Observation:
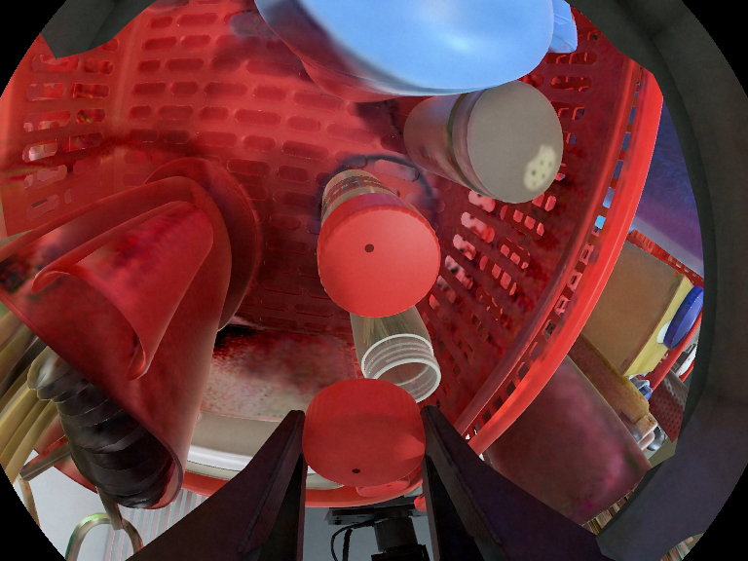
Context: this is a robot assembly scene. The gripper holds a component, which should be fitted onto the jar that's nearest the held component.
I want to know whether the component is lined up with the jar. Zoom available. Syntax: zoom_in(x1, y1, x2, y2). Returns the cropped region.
zoom_in(180, 230, 480, 530)
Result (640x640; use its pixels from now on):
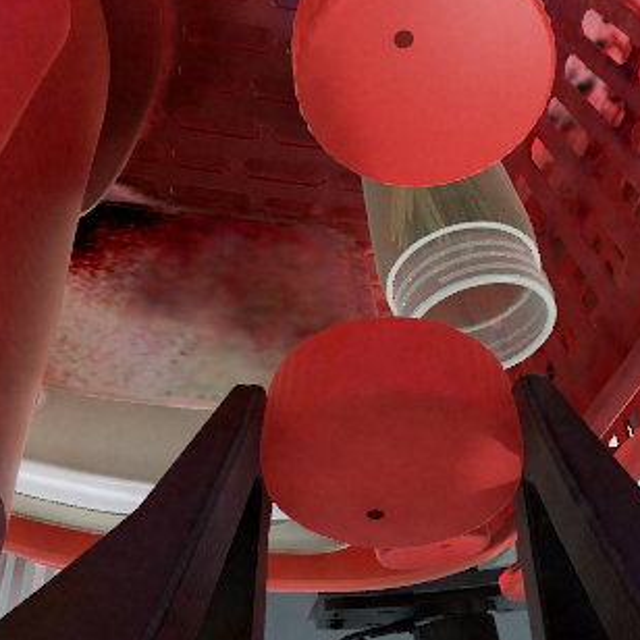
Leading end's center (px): (390, 411)
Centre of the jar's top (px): (481, 333)
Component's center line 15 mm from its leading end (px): (392, 476)
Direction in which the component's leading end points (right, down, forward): [-0.05, -0.28, 0.96]
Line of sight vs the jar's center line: 53°
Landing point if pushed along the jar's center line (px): (375, 316)
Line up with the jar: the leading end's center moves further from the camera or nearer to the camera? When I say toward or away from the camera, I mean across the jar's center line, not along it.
Further
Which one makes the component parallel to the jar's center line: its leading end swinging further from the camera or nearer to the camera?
Nearer
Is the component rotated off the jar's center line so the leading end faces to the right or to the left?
Right
